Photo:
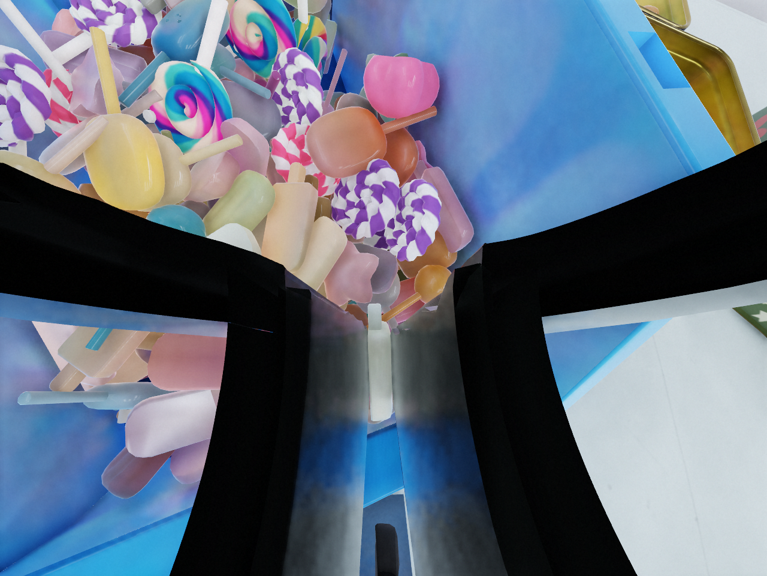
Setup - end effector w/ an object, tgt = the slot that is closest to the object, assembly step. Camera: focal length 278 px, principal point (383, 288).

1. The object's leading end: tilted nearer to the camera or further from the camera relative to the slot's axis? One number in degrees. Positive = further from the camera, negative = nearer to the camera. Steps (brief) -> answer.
If it were straight, the object would be seen about 54° from end-on
It's seen about 52° from end-on
Its rear end leans 54 - 52 = 2° nearer to the camera, so its leading end points further from the camera
Answer: 2
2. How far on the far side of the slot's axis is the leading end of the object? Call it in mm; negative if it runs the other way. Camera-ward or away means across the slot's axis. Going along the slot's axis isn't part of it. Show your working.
Leading end at (381, 411), slot at (386, 550)
Gap along the axis ≈ 37.8 mm
Pushed straight in, it lands at (385, 516)
Its miss has a component of 34.2 px further from the camera
Scale that way ≈ 3.53 px/mm
Offset = 34.2 / 3.53 = 9.7 mm
Answer: 9.7
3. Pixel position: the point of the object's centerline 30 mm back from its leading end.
(378, 313)
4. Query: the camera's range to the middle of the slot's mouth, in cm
10.9 cm
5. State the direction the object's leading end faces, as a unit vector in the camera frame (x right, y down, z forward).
[0.02, 0.97, 0.24]
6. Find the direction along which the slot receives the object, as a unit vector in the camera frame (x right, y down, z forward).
[0.03, 0.98, 0.21]
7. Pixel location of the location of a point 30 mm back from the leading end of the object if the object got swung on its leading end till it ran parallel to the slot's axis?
(377, 312)
